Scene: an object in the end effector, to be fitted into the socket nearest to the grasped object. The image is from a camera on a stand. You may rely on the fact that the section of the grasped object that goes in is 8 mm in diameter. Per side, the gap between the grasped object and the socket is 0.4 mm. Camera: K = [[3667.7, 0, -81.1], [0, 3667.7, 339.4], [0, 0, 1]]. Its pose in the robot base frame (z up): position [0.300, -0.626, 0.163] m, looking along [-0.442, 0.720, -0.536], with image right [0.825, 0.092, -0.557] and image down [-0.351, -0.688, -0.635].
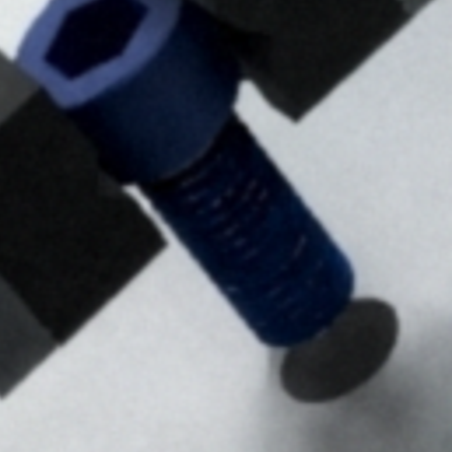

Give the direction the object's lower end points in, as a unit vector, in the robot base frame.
[-0.03, 0.07, -1.00]
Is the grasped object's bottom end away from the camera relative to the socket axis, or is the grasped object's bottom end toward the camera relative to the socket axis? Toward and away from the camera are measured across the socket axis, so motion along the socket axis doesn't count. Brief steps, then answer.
Lower end at [305, 303], socket at [338, 349]
Gap along the axis ≈ 2.2 mm
Pushed straight in, it lands at [322, 324]
Its miss has a component of 30.2 px away from the camera
Scale that way ≈ 8.8 px/mm
Offset = 30.2 / 8.8 = 3.4 mm
Answer: Away
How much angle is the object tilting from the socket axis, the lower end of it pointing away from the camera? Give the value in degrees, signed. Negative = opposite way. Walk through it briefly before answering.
If it were straight, the object would be seen about 54° from end-on
It's seen about 50° from end-on
Its upper end leans 54 - 50 = 4° toward the camera, so its lower end points away from the camera
Answer: 4
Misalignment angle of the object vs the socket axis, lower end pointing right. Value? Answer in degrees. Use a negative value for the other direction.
0
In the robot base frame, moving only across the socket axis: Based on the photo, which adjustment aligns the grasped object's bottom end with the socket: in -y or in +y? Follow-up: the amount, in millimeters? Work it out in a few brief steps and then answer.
Move right ≈ -0.2 mm, along [0.90, 0.43, 0.00]
Move away from the camera ≈ -3.4 mm, along [-0.43, 0.90, 0.00]
y: -0.2 × 0.43 + -3.4 × 0.9 = -3.1 mm
Answer: -y, 3.1 mm
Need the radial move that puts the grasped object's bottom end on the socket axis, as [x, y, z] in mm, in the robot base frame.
[1.3, -3.2, 0.0]
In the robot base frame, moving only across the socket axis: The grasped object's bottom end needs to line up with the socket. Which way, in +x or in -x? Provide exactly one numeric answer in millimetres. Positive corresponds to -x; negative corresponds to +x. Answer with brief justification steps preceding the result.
Move right ≈ -0.2 mm, along [0.90, 0.43, 0.00]
Move away from the camera ≈ -3.4 mm, along [-0.43, 0.90, 0.00]
x: -0.2 × 0.9 + -3.4 × -0.43 = 1.3 mm
Answer: -1.3
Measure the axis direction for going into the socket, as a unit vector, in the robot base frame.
[0.00, 0.00, -1.00]
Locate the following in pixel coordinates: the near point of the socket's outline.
[363, 381]
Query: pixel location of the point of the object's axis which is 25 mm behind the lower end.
[120, 65]
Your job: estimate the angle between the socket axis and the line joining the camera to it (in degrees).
53°
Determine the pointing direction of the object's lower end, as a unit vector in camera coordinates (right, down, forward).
[0.53, 0.60, 0.60]
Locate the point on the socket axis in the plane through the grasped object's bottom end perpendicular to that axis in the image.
[322, 328]
